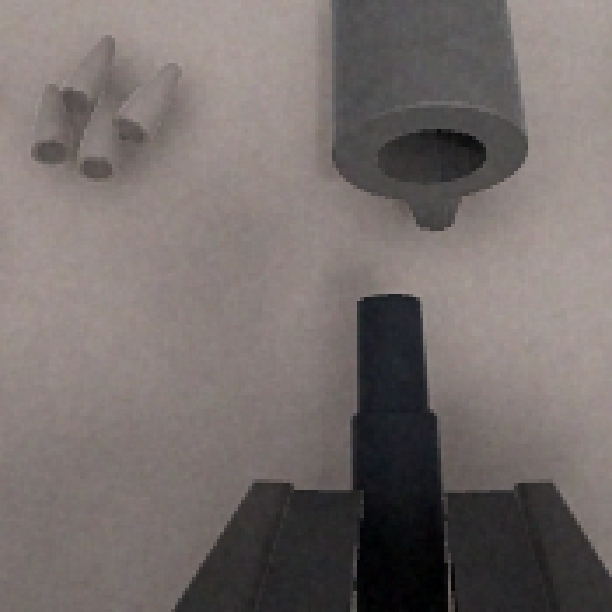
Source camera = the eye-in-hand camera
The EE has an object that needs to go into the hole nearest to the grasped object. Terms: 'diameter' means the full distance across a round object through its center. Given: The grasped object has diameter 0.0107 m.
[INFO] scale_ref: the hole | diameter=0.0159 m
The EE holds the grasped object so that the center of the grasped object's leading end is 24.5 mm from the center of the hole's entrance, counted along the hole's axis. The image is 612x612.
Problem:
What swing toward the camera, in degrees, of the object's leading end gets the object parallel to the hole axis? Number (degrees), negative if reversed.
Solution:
-3
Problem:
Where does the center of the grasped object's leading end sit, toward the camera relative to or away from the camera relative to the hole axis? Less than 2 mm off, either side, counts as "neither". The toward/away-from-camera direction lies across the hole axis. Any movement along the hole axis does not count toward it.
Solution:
Toward
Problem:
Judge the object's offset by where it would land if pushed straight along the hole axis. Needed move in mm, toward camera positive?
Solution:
-9.4 mm
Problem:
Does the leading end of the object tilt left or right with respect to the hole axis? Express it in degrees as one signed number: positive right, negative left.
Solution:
0
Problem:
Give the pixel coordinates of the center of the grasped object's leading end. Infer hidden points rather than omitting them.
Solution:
(388, 303)
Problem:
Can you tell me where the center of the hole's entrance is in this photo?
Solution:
(431, 158)
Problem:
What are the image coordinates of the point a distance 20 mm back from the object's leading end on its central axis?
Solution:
(396, 469)
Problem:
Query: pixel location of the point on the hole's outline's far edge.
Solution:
(431, 184)
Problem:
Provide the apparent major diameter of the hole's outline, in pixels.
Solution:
112
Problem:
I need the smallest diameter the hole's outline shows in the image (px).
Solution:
54
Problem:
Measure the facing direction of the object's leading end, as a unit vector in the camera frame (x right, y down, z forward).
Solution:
[-0.04, -0.95, 0.32]
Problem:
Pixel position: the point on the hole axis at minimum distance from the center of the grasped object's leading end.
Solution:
(442, 322)
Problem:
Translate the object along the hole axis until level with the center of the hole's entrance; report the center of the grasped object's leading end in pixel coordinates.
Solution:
(380, 127)
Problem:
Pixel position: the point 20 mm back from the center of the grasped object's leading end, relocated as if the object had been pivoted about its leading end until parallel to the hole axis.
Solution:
(394, 468)
